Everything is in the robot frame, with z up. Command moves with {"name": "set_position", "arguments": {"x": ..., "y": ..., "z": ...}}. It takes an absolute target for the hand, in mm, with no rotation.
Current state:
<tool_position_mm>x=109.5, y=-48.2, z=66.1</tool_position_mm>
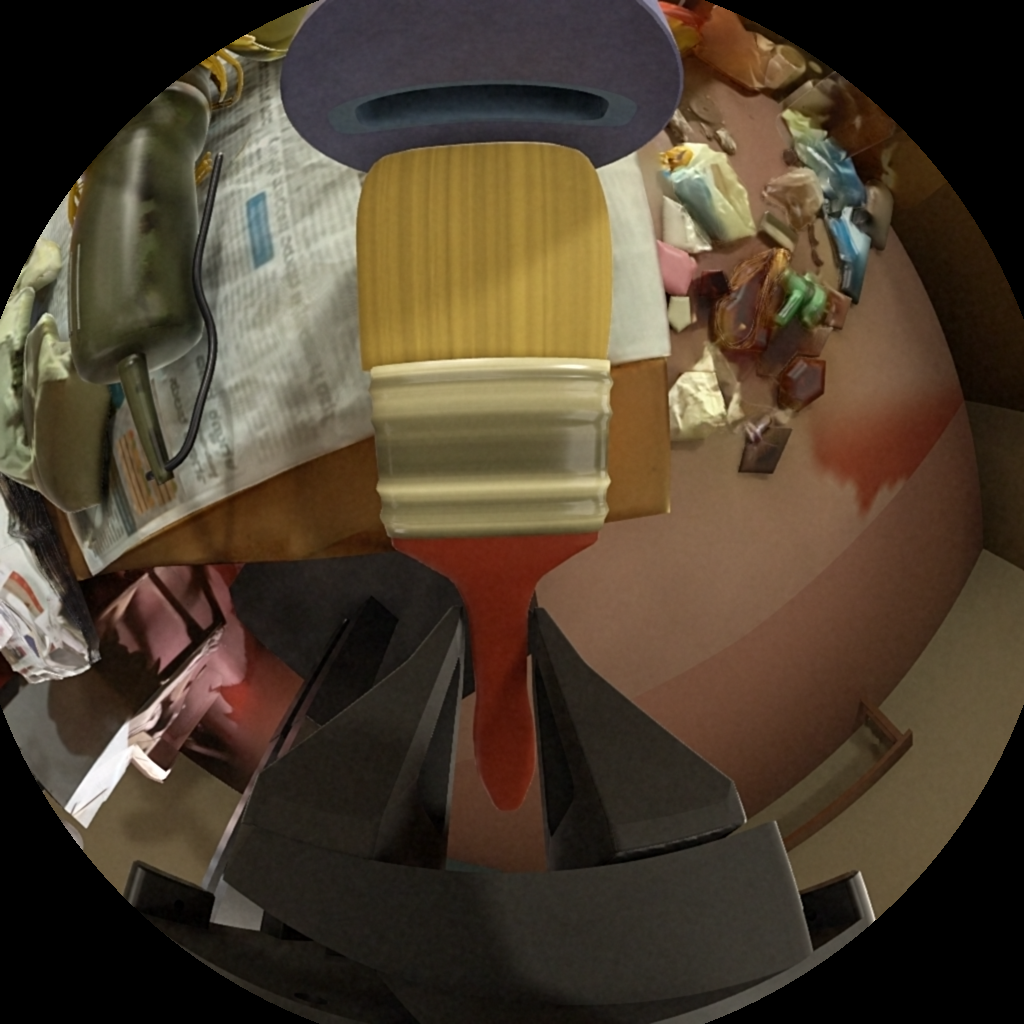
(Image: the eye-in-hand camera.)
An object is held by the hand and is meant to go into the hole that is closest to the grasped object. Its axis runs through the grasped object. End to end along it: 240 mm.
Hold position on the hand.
{"name": "set_position", "arguments": {"x": 109.5, "y": -48.2, "z": 66.1}}
